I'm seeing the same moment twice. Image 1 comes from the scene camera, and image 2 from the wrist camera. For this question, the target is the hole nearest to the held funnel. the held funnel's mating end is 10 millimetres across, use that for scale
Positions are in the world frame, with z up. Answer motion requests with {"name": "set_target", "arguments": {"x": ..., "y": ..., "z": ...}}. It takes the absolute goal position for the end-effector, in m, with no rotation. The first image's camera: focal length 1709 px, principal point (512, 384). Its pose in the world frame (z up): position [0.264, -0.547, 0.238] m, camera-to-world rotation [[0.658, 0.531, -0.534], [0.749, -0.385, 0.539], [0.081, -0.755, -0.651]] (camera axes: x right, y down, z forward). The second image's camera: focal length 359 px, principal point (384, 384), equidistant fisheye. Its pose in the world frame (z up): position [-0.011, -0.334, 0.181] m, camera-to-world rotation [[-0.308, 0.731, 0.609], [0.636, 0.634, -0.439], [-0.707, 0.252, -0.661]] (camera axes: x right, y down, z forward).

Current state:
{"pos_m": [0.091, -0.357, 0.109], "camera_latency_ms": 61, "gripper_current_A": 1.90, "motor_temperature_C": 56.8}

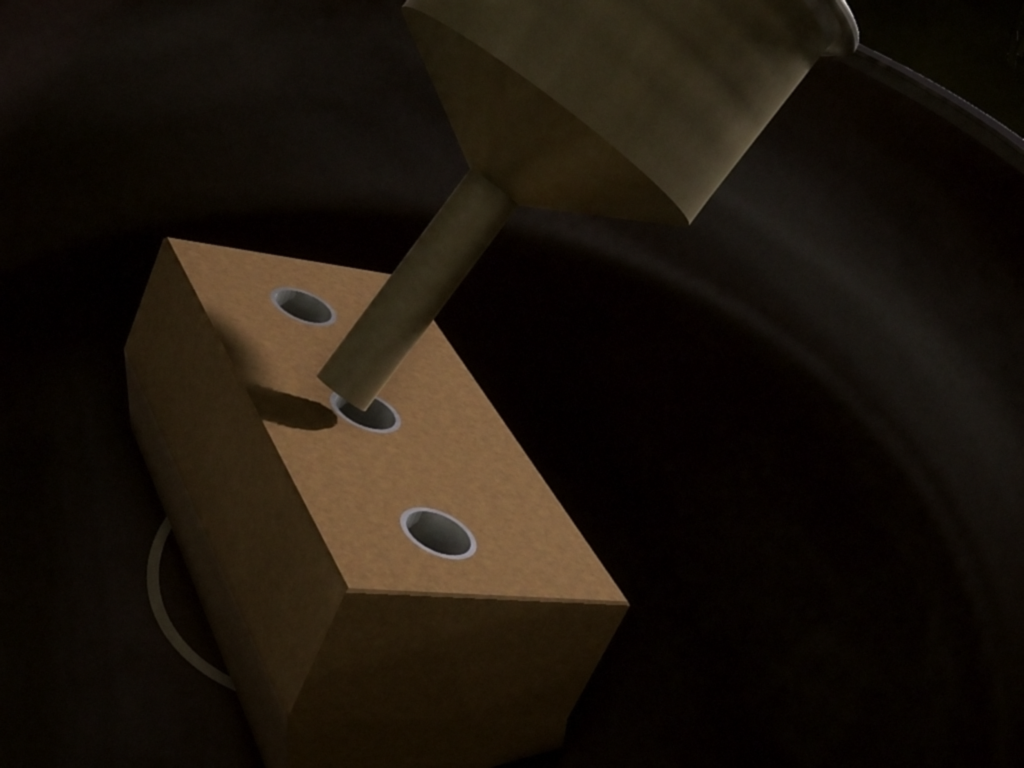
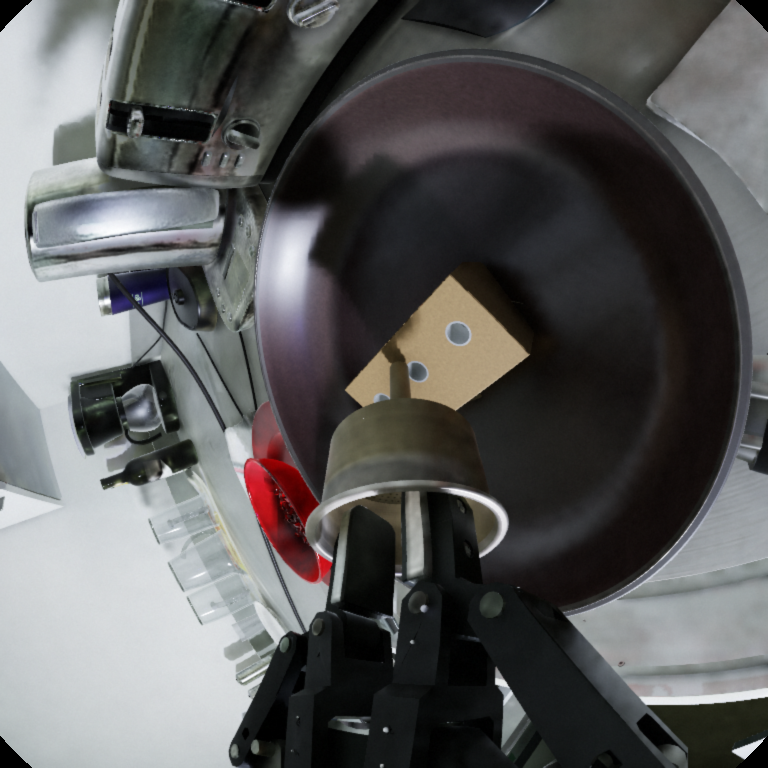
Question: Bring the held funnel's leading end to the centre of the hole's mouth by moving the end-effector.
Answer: {"name": "set_target", "arguments": {"x": 0.090, "y": -0.351, "z": 0.101}}
